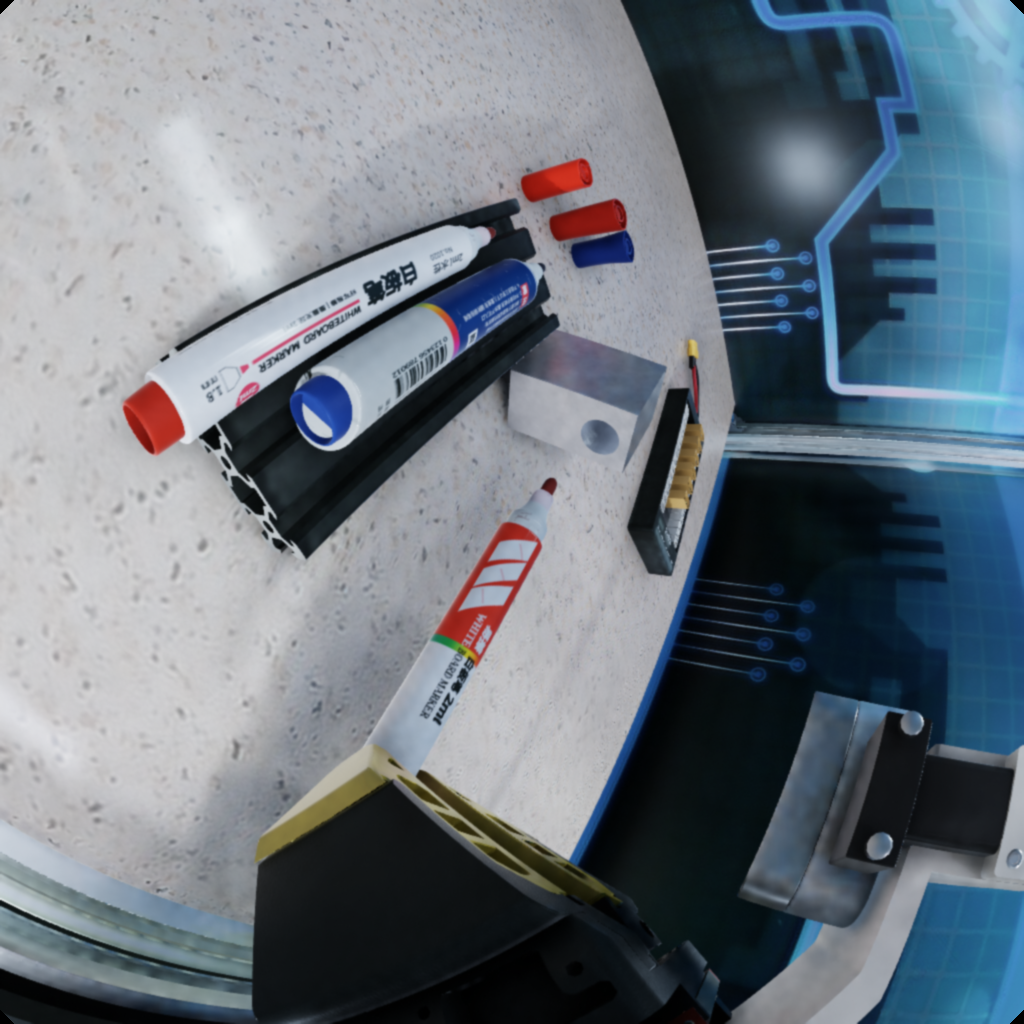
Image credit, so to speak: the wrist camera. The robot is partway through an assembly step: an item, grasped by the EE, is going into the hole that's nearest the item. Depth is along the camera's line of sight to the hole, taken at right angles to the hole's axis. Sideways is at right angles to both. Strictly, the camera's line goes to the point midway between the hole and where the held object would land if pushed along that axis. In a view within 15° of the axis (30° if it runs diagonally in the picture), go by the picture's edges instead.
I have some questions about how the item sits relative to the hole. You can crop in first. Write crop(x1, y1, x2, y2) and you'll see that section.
crop(450, 340, 720, 610)
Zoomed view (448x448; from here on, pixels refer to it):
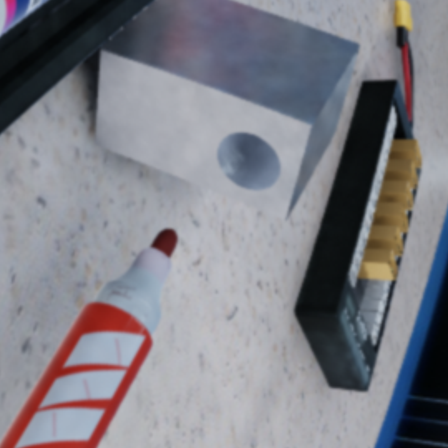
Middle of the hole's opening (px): (248, 161)
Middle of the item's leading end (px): (172, 230)
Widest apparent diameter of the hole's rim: 68 px
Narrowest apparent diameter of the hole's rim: 52 px
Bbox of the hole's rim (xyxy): [217, 132, 280, 190]
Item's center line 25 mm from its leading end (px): (119, 322)
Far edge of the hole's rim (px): (233, 182)
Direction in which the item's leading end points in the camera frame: [0.45, -0.74, 0.50]
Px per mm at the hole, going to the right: 4.2
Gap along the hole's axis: 33.8 mm
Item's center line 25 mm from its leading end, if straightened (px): (115, 309)
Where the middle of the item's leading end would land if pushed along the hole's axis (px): (233, 146)
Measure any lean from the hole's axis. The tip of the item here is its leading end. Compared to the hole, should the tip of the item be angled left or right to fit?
Right.
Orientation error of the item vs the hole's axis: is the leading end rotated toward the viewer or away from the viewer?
Toward
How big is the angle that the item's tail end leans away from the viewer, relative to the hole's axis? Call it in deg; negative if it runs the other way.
7
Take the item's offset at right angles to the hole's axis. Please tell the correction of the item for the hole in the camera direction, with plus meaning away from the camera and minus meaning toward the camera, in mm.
+1.3 mm
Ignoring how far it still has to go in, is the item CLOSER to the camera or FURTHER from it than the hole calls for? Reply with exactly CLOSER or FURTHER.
CLOSER
